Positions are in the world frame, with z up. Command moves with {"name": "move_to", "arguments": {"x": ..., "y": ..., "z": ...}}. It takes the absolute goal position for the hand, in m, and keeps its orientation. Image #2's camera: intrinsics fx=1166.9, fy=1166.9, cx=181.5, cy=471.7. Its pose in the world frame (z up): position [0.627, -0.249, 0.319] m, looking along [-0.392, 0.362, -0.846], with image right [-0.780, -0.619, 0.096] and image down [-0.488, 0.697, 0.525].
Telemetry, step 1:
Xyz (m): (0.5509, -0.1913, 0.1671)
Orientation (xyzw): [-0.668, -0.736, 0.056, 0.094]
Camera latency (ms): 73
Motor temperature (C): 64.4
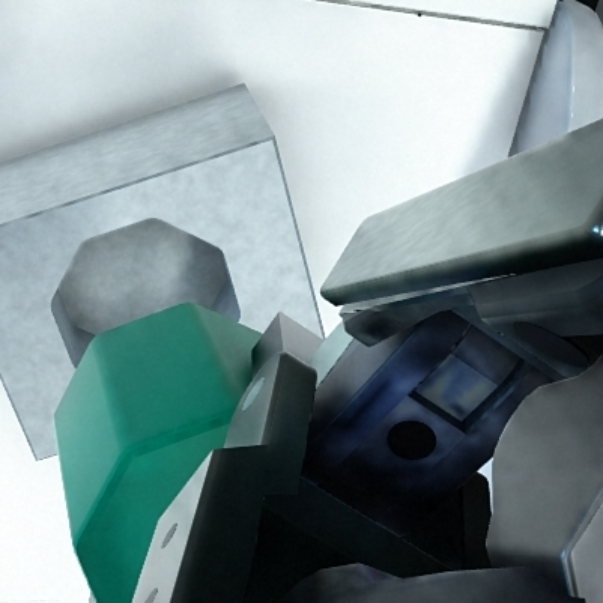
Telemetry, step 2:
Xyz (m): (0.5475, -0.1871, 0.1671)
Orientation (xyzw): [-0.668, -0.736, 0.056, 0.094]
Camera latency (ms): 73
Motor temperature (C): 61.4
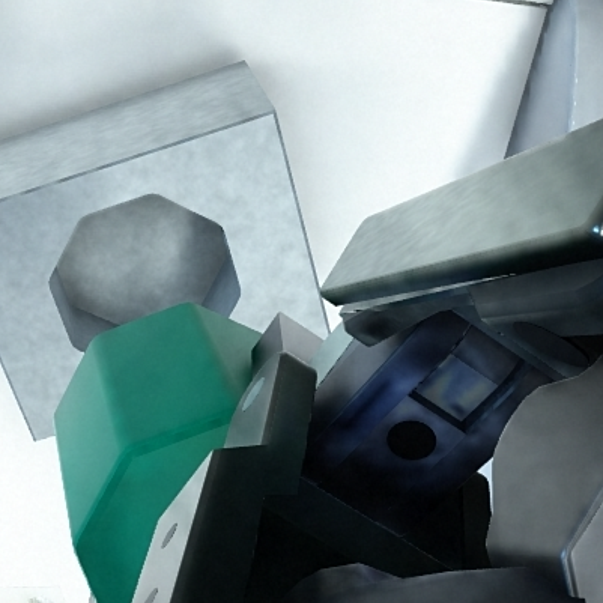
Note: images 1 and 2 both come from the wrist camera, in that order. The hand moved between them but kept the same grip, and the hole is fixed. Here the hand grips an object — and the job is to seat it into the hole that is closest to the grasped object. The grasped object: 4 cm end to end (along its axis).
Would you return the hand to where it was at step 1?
{"name": "move_to", "arguments": {"x": 0.5509, "y": -0.1913, "z": 0.1671}}
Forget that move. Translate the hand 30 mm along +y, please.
{"name": "move_to", "arguments": {"x": 0.5475, "y": -0.1571, "z": 0.1671}}
